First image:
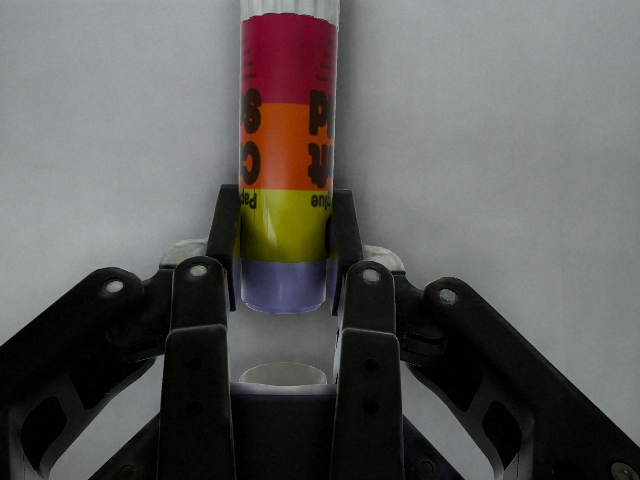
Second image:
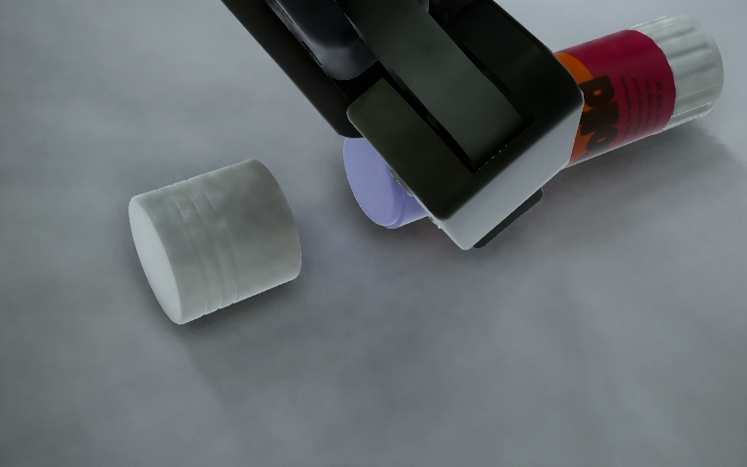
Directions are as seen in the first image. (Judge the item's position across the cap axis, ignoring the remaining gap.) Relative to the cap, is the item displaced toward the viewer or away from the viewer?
Toward the viewer
